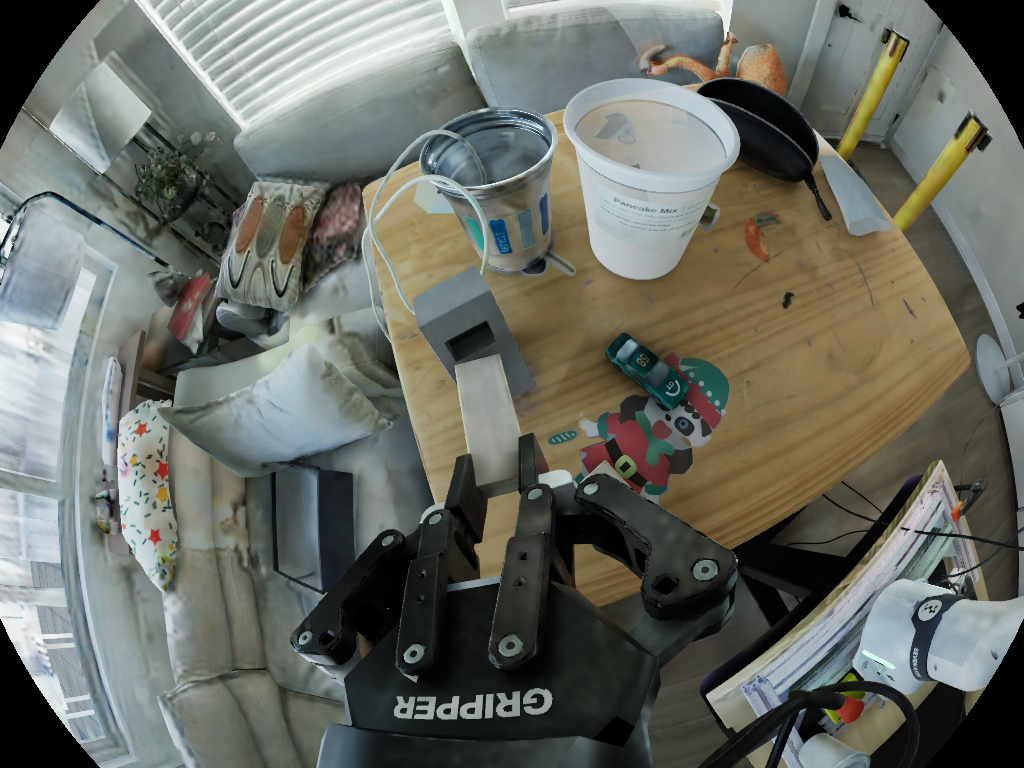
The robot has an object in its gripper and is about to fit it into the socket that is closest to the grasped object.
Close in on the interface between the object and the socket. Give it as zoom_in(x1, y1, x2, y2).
zoom_in(320, 280, 620, 580)
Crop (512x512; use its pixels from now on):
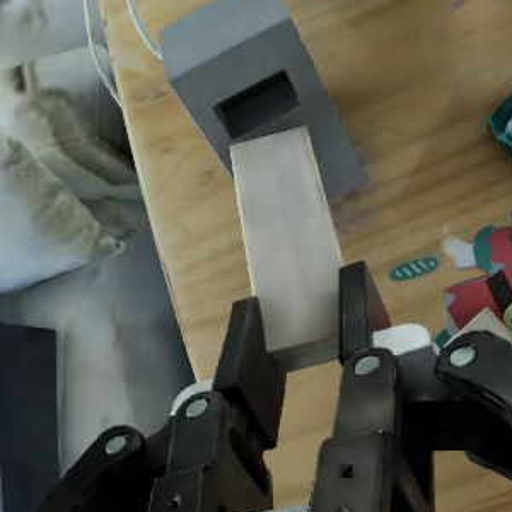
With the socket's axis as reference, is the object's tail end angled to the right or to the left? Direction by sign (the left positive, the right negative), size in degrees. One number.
7
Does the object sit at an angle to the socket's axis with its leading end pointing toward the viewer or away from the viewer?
Toward
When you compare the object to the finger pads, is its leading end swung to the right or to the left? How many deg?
4 degrees left
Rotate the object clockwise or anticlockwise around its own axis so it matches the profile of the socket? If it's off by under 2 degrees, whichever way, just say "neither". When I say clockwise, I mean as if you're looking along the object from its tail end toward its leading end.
Anticlockwise
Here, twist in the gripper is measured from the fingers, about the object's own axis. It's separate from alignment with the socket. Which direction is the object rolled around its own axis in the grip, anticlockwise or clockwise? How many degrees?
11 degrees clockwise
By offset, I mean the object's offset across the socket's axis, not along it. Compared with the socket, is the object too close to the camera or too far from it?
Too far
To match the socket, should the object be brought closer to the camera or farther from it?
Closer
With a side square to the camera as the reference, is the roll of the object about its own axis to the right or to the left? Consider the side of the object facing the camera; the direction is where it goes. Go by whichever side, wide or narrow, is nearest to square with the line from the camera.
Left
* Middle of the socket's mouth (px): [257, 105]
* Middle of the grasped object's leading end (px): [272, 150]
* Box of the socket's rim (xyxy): [211, 68, 302, 140]
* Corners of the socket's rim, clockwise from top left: [211, 107], [283, 68], [302, 103], [232, 140]
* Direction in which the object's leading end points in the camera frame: [-0.20, -0.72, 0.67]
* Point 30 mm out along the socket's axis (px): [278, 157]
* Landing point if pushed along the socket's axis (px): [266, 135]
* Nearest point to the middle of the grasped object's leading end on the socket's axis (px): [263, 120]
